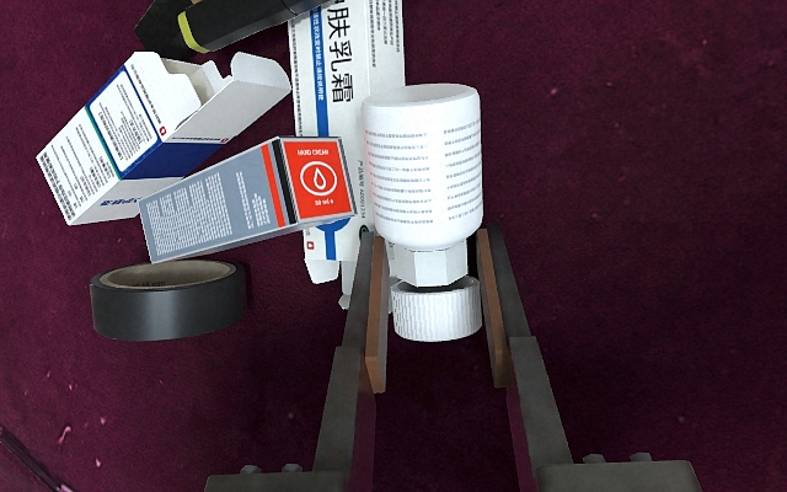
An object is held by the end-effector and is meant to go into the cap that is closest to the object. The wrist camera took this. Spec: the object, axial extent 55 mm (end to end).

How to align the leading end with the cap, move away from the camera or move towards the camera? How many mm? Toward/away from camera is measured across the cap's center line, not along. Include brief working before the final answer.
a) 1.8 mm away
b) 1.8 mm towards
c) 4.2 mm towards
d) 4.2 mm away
Leading end at x=432, y=268, cap at x=434, y=283
Gap along the axis ≈ 5.7 mm
Pushed straight in, it lands at x=433, y=286
Its miss has a component of 2.8 px towards the camera
Scale that way ≈ 0.66 px/mm
Offset = 2.8 / 0.66 = 4.2 mm
Final answer: d
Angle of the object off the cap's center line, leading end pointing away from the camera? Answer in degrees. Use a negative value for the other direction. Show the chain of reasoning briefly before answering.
If it were straight, the object would be seen about 79° from end-on
It's seen about 62° from end-on
Its back end leans 79 - 62 = 17° towards the camera, so its leading end points away from the camera
Final answer: 17
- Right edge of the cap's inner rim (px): x=473, y=280
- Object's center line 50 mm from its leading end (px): x=420, y=112
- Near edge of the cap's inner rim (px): x=435, y=292
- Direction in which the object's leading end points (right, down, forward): [0.10, 0.90, 0.42]
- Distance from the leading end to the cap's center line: 4.3 mm
